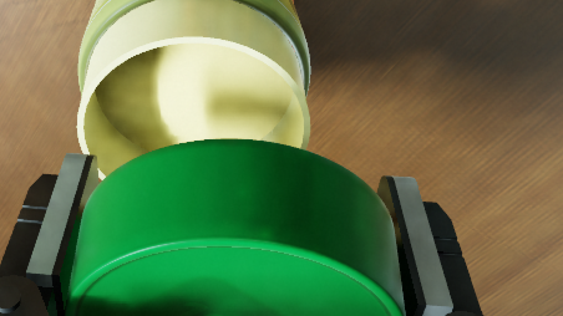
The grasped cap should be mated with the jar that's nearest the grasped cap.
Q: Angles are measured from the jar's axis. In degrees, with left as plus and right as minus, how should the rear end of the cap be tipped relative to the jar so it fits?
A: -3.7°
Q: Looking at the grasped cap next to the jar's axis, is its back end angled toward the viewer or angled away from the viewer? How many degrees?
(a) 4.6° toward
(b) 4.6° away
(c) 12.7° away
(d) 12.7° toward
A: b
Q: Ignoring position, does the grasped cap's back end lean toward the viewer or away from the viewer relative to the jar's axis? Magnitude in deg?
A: away, 4.6°
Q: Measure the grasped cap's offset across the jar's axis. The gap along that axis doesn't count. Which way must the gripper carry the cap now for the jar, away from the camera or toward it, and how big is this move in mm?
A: Toward the camera, 0.9 mm.
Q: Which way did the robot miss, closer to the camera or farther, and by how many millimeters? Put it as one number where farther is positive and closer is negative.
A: +0.9 mm
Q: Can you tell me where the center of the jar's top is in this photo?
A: [193, 134]
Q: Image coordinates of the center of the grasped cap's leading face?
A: [234, 245]
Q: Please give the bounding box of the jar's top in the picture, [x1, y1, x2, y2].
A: [76, 38, 308, 213]
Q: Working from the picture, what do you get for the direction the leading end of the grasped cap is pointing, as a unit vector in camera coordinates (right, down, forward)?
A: [0.08, -0.67, 0.74]
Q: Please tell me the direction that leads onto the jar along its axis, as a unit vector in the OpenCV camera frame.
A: [0.02, -0.61, 0.80]
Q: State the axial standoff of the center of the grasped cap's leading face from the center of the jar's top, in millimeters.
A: 36.7 mm
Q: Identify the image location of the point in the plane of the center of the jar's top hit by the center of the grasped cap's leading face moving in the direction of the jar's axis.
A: [228, 136]
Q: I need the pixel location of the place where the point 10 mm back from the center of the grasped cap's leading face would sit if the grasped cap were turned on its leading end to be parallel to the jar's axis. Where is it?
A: [236, 283]
